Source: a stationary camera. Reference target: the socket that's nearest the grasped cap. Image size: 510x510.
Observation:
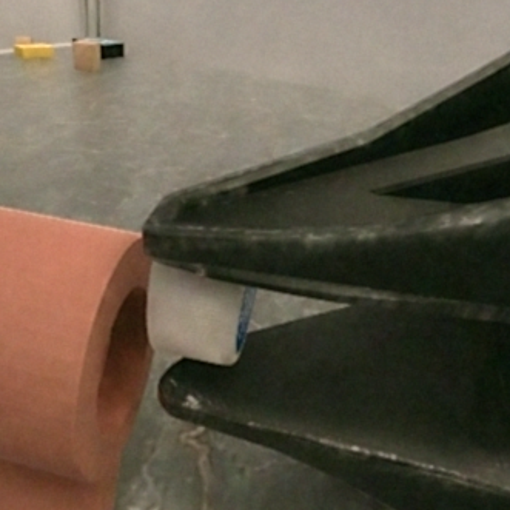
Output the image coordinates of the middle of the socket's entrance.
(126, 363)
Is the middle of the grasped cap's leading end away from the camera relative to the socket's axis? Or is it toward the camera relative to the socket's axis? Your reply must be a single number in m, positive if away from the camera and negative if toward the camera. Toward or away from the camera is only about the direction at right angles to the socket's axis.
-0.0007
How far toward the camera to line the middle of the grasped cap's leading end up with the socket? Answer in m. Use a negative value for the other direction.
-0.0007
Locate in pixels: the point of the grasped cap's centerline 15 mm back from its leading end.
(248, 288)
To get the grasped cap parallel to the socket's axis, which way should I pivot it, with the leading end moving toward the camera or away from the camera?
Toward
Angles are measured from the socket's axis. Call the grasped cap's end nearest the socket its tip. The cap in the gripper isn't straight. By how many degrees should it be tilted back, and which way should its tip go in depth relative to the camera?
3°, tip toward the camera
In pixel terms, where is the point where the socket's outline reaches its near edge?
(100, 367)
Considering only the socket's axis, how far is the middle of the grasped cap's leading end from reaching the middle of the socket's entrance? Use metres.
0.0060 m
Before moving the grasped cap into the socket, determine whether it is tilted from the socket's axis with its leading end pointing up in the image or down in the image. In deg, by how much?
Down, 1°
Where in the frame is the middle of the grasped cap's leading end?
(173, 274)
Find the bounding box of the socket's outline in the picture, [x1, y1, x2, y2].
[96, 285, 149, 438]
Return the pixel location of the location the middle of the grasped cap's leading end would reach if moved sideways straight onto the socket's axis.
(153, 370)
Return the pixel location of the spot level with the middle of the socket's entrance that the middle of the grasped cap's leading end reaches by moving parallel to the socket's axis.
(144, 268)
